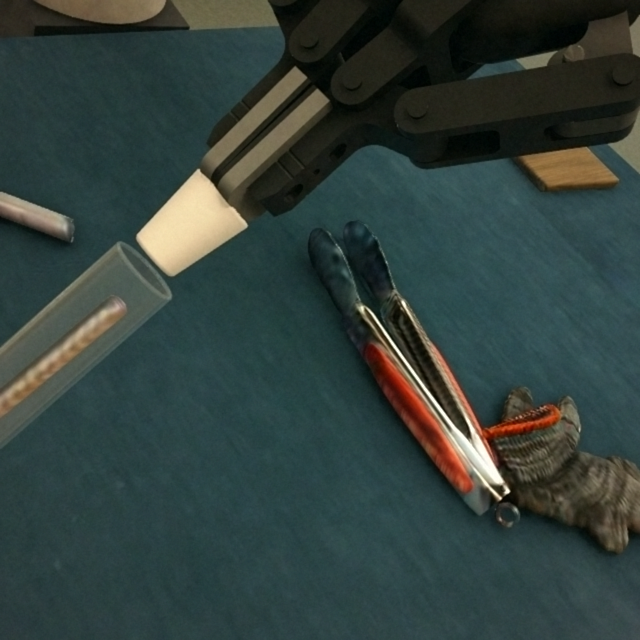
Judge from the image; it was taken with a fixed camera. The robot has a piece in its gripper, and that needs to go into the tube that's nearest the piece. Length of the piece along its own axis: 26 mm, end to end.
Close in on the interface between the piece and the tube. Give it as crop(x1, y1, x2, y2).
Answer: crop(80, 160, 230, 310)
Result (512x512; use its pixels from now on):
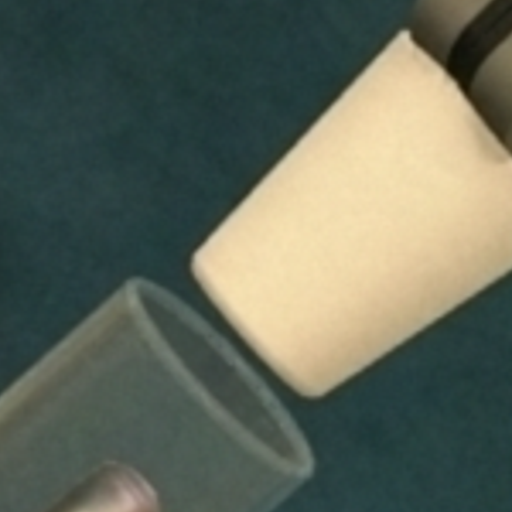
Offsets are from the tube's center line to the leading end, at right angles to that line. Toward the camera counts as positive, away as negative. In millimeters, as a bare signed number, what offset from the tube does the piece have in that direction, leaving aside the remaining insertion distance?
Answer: -6
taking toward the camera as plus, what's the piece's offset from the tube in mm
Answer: -6 mm
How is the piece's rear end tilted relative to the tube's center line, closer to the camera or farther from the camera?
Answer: Farther
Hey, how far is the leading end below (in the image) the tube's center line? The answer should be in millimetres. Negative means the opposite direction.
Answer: -1
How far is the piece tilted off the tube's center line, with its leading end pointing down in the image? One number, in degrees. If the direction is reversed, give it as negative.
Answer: -2
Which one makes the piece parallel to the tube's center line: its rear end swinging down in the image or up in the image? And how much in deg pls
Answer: Up, 2°
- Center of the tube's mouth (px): (224, 375)
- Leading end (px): (251, 331)
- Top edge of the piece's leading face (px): (187, 259)
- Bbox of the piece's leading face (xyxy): [186, 260, 314, 402]
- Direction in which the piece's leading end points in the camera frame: [-0.76, 0.65, 0.00]
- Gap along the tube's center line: 3 mm
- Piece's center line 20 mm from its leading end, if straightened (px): (430, 169)
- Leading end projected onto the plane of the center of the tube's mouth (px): (224, 355)
